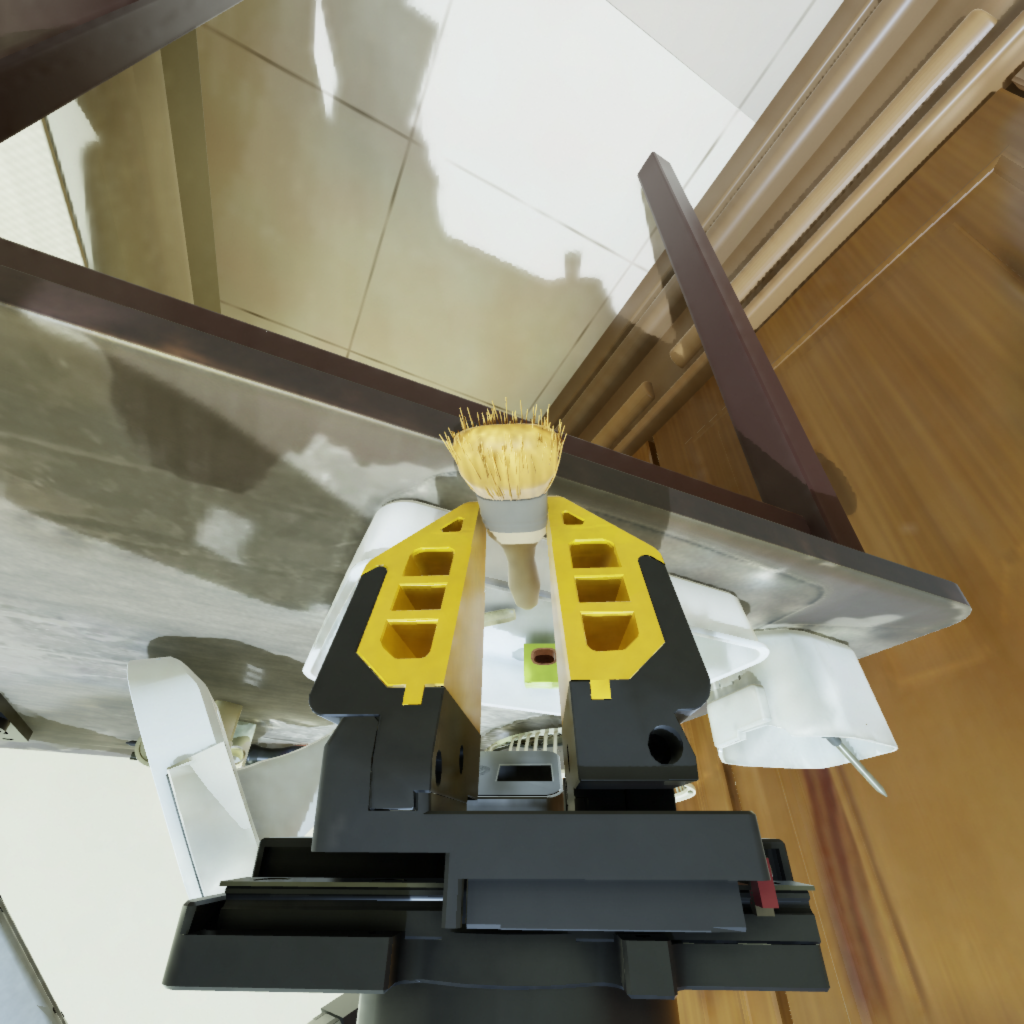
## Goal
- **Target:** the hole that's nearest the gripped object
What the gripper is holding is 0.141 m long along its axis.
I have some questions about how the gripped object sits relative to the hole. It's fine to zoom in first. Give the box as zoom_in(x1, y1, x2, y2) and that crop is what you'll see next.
zoom_in(460, 590, 590, 720)
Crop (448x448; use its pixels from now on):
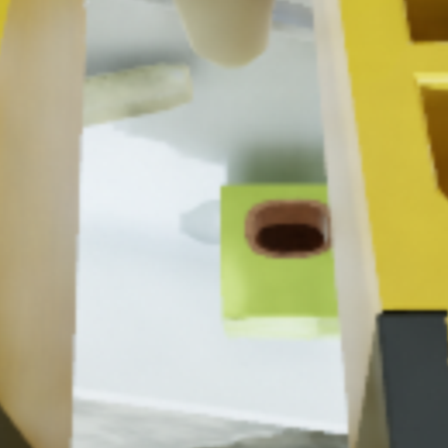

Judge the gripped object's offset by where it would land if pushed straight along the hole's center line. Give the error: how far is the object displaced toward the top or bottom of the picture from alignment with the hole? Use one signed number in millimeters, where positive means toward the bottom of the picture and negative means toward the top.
-3 mm

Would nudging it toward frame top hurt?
Yes

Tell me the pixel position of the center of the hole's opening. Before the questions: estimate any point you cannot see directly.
(290, 228)

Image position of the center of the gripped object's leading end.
(232, 52)

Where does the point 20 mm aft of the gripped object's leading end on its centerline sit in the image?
(226, 9)

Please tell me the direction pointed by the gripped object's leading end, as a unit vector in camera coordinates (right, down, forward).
[0.06, 0.43, 0.90]

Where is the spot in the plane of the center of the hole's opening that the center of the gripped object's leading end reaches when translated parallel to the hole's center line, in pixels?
(247, 215)
